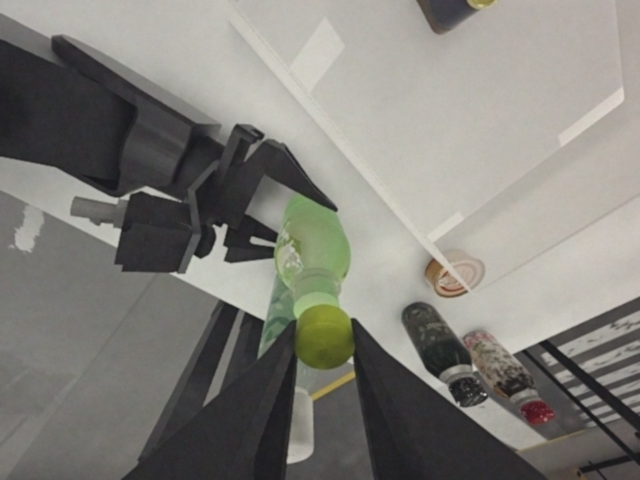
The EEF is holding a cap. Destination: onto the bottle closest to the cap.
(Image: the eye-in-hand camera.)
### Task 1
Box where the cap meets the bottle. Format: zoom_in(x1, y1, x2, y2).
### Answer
zoom_in(280, 260, 380, 360)
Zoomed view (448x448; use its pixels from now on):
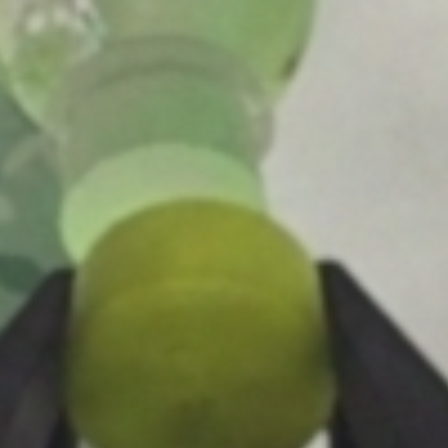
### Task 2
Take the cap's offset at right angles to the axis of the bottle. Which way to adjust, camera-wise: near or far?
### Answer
Near.
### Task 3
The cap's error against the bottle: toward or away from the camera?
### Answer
Away
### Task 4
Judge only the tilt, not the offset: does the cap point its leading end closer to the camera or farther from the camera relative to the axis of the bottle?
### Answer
Farther
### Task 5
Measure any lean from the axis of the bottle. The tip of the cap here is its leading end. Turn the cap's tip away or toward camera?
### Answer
toward
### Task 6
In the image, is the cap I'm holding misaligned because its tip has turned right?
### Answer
Yes
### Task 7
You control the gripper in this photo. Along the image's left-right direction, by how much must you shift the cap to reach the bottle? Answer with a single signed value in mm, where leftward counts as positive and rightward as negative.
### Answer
+2.9 mm
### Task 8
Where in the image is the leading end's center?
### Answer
(197, 301)
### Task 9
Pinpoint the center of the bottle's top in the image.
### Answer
(165, 222)
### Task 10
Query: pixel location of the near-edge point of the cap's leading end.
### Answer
(189, 197)
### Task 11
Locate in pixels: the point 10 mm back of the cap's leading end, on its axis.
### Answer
(197, 370)
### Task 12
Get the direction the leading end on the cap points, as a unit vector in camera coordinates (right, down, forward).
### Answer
[0.01, -0.33, 0.95]
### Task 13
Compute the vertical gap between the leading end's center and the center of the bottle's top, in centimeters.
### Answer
0.56 cm
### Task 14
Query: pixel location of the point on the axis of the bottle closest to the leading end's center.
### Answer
(168, 260)
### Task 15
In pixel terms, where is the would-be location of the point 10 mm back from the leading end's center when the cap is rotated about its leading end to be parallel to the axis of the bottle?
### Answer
(205, 380)
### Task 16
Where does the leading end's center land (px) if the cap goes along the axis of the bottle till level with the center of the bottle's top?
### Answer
(192, 262)
